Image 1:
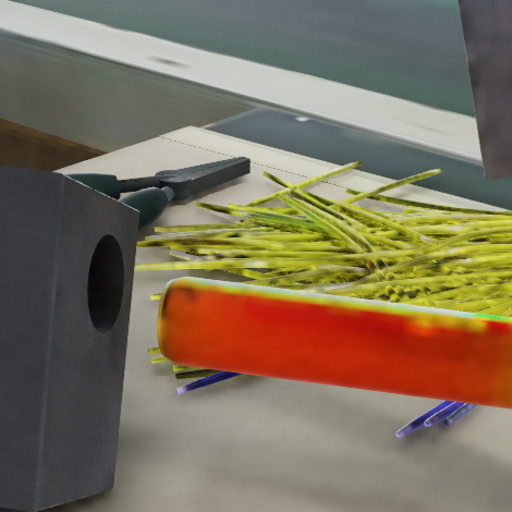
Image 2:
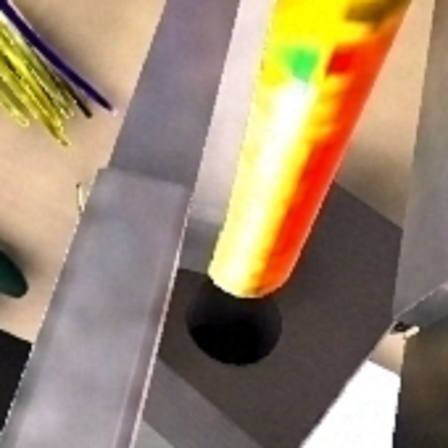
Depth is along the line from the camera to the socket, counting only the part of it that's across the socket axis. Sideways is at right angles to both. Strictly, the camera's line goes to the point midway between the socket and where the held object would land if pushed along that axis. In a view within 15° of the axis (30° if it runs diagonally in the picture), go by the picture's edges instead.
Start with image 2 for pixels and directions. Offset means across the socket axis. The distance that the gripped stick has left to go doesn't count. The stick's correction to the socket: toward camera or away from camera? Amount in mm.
Toward camera, 6 mm.
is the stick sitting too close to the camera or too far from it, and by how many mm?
too far from the camera, 6 mm
